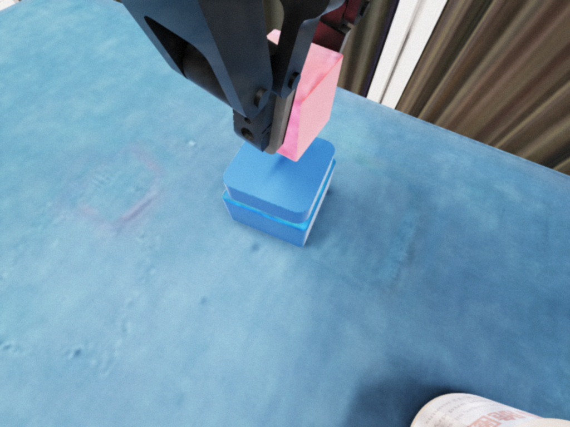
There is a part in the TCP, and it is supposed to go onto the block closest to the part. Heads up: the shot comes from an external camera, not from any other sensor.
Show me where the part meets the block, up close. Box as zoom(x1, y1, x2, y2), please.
zoom(170, 40, 400, 270)
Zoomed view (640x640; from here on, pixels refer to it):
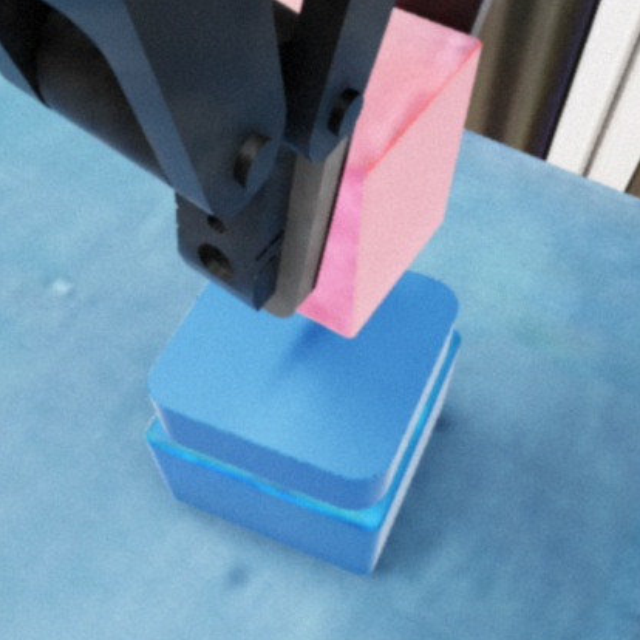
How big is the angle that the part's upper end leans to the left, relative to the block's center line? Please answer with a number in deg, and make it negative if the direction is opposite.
-1
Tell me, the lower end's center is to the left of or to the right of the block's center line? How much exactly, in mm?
right, 3.2 mm
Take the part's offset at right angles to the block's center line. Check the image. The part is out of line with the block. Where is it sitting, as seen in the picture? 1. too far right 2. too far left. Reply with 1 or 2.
1
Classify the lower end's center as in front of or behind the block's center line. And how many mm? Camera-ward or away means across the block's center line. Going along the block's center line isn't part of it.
in front, 1.2 mm
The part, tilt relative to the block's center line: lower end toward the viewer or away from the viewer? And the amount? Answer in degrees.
toward, 1°
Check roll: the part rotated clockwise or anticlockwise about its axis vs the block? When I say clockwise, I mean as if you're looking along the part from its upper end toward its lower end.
clockwise
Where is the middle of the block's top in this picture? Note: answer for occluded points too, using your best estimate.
(307, 339)
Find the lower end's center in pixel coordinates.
(320, 241)
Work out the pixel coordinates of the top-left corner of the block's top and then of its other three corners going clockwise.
(248, 215), (469, 287), (379, 492), (130, 395)
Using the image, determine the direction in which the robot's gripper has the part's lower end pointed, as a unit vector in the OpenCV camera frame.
[-0.02, 0.45, 0.89]
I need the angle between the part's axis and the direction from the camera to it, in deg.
46°
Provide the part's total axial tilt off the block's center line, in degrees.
2°
